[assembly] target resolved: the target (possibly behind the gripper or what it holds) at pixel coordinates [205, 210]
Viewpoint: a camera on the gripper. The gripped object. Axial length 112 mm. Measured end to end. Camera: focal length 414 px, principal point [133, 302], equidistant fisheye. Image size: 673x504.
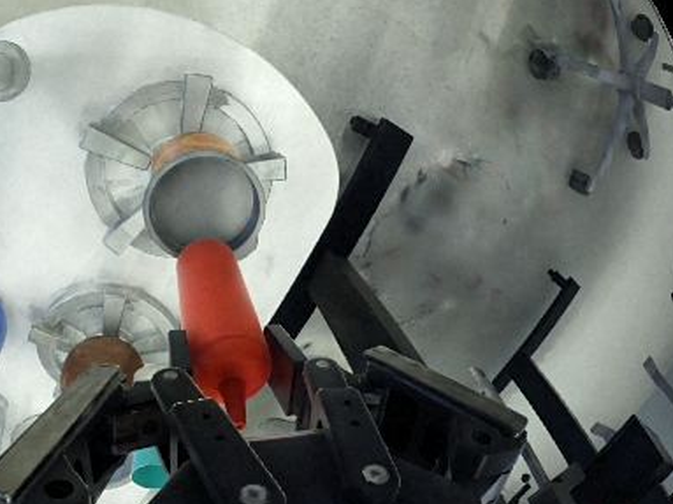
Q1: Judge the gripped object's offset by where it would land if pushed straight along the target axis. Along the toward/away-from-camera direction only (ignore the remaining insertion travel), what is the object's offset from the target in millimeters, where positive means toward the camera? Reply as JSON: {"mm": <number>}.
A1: {"mm": -30.9}

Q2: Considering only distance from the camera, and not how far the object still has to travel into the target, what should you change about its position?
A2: Move it closer to the camera
